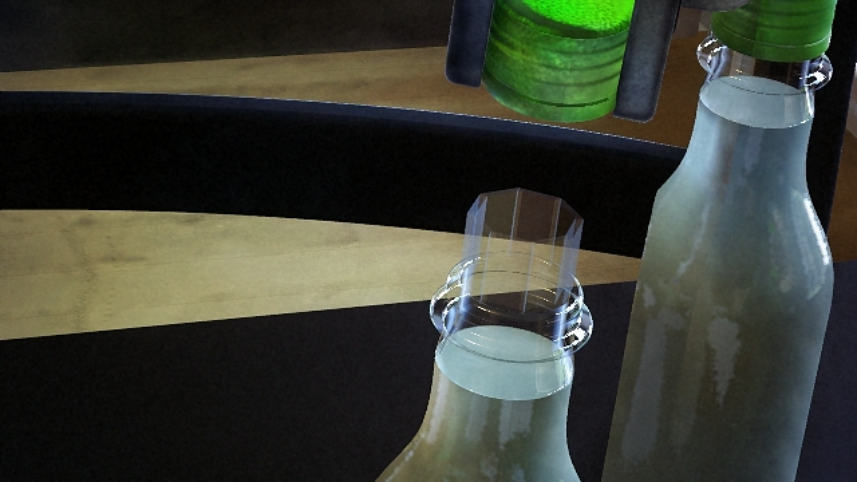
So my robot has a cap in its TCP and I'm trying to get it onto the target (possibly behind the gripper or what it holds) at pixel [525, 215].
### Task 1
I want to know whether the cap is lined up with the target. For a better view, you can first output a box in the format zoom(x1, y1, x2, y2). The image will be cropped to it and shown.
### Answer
zoom(380, 0, 710, 330)
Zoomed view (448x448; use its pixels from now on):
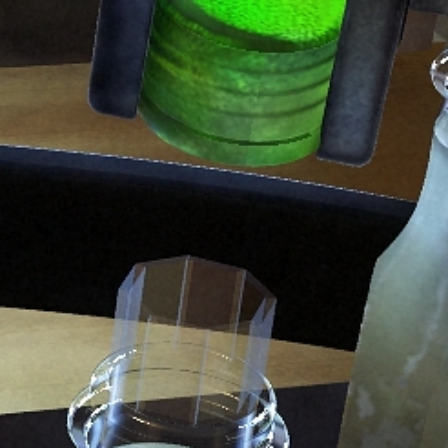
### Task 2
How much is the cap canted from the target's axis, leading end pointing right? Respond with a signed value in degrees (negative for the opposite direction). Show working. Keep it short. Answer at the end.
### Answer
Leading end at (233, 108)
10 mm back along its center line: (245, 42)
If it were straight, that would be at (243, 37)
The difference has a component of 2.6 px right
At about 8.01 px/mm, that's 2.6 / 8.01 = 0.3 mm
Its top leans asin(0.3 / 10) = 2° that way, so its leading end points left
=> -2
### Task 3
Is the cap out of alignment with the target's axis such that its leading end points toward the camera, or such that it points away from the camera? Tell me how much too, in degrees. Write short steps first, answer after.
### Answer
If it were straight, the cap would be seen about 64° from end-on
It's seen about 56° from end-on
Its top leans 64 - 56 = 8° toward the camera, so its leading end points away from the camera
=> Away, 8 degrees
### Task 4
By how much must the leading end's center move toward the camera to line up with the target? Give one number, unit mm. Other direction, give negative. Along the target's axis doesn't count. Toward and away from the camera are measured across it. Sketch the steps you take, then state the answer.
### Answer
Leading end at (233, 108), target at (197, 293)
Gap along the axis ≈ 26.0 mm
Pushed straight on, it lands at (207, 287)
Its miss has a component of 7.1 px away from the camera
Scale that way ≈ 3.66 px/mm
Offset = 7.1 / 3.66 = 1.9 mm
=> 1.9
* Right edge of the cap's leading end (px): (334, 125)
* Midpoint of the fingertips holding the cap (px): (238, 91)
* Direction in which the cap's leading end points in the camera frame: [-0.13, 0.79, 0.60]
